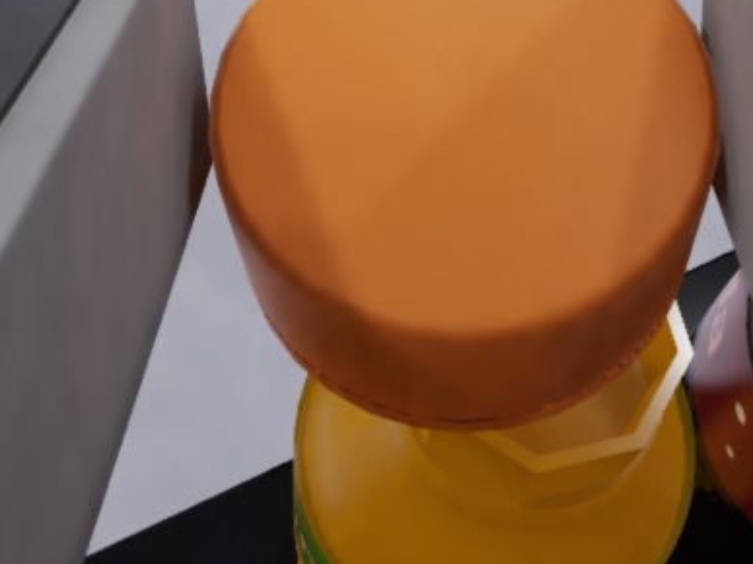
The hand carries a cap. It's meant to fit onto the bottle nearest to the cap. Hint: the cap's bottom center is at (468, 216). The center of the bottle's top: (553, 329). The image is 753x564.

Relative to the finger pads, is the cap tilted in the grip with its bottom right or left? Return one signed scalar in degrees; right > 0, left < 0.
-0.9
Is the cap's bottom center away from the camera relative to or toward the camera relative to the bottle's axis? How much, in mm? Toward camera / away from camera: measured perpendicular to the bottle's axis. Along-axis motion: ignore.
5.8 mm toward
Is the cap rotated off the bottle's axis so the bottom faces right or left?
right
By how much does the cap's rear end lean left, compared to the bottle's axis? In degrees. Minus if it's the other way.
+6.7
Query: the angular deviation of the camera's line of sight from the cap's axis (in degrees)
25.5
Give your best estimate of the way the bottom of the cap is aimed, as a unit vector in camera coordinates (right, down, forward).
[-0.04, 0.51, 0.86]
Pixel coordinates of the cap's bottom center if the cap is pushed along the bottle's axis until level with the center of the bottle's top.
(432, 344)
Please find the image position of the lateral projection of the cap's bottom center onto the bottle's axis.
(618, 200)
